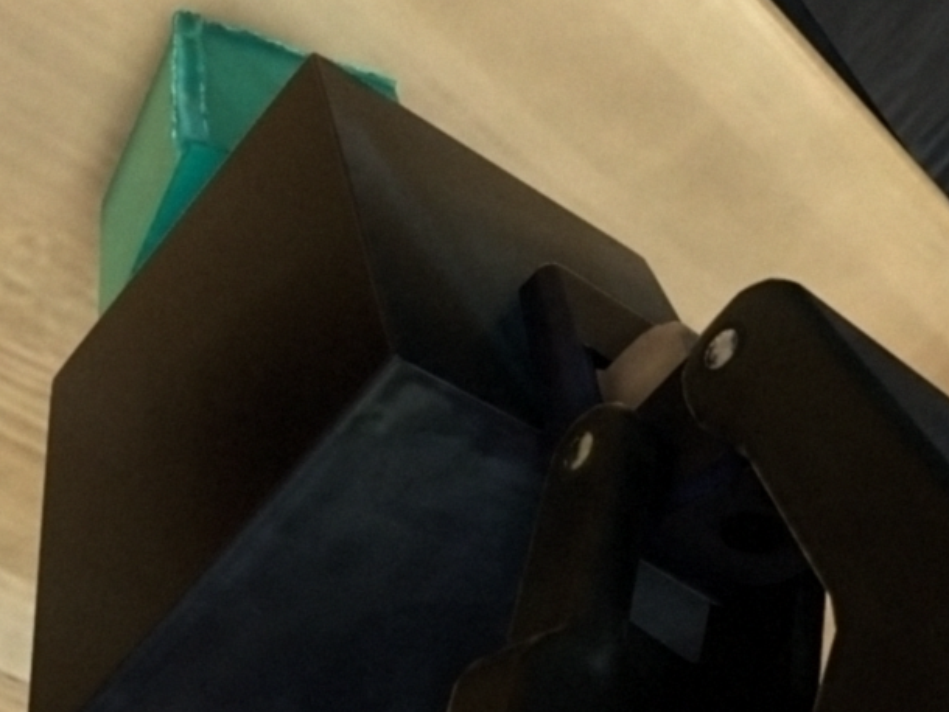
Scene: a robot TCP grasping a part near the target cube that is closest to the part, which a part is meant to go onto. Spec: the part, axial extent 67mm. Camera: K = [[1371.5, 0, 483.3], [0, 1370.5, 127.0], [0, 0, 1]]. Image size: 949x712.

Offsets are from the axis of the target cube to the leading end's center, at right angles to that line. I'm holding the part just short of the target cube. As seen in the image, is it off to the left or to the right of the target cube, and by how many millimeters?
To the right, 13.5 mm

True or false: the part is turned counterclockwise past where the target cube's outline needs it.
False

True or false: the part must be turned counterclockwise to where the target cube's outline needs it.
True

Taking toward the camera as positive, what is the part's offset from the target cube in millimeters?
5.5 mm

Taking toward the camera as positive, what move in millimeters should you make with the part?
-5.5 mm

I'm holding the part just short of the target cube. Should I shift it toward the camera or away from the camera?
I should shift it away from the camera.
